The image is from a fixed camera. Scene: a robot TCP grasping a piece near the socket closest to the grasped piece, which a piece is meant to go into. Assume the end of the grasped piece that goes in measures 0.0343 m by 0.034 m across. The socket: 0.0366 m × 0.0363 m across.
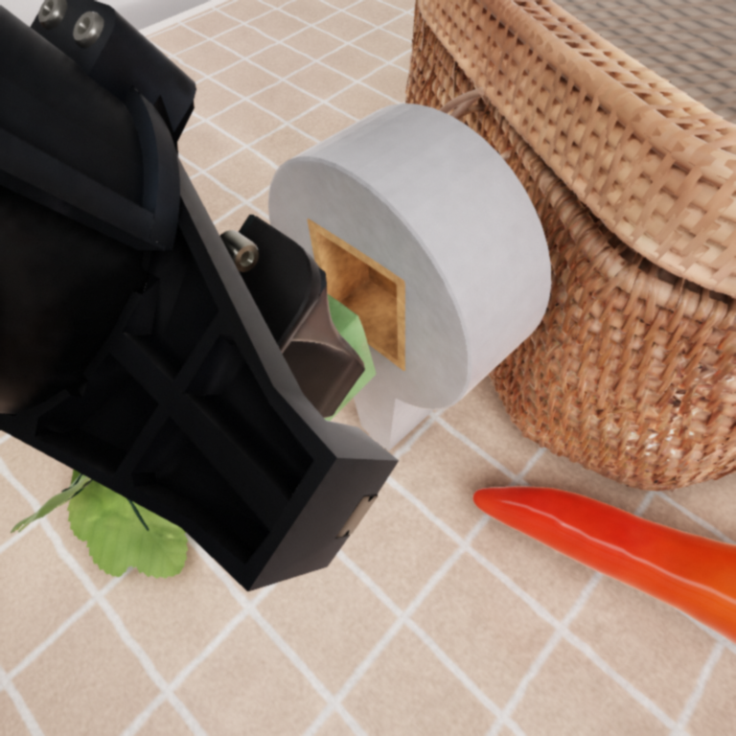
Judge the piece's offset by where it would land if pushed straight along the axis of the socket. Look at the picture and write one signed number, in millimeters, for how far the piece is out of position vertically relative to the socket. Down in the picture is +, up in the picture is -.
+1 mm
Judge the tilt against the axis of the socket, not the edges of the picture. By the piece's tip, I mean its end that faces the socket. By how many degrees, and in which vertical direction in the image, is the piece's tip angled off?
7° up
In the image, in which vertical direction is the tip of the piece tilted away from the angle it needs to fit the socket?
Up
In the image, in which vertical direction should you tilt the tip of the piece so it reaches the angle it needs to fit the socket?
Down
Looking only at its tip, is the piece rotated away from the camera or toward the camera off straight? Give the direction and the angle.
Toward the camera, 7°
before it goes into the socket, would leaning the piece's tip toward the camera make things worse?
yes
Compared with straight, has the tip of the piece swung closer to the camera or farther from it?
closer
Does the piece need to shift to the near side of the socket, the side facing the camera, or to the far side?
near
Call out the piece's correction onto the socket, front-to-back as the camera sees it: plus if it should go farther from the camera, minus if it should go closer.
-2 mm
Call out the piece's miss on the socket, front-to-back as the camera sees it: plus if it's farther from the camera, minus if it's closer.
+2 mm
